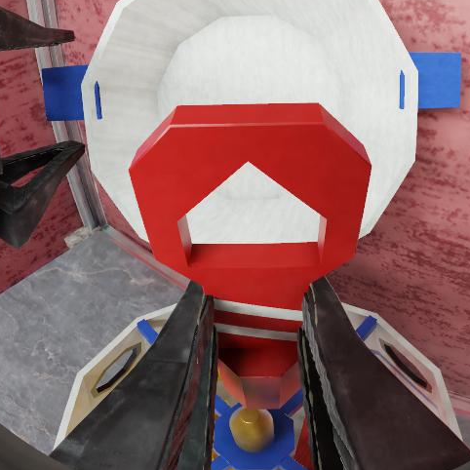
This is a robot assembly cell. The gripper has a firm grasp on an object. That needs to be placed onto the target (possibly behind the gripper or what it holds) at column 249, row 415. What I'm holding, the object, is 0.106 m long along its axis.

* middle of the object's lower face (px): (262, 376)
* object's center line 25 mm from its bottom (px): (260, 347)
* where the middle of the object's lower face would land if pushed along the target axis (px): (264, 394)
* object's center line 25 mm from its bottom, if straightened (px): (259, 341)
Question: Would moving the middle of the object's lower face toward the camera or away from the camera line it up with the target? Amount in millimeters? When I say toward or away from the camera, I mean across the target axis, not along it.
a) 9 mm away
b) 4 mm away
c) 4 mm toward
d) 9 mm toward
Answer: d
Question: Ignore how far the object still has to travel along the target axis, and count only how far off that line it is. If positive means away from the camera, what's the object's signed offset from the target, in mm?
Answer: +9 mm
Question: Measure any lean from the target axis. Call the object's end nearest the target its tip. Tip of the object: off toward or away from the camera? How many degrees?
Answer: Away, 5°
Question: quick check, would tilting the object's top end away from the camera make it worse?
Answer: no
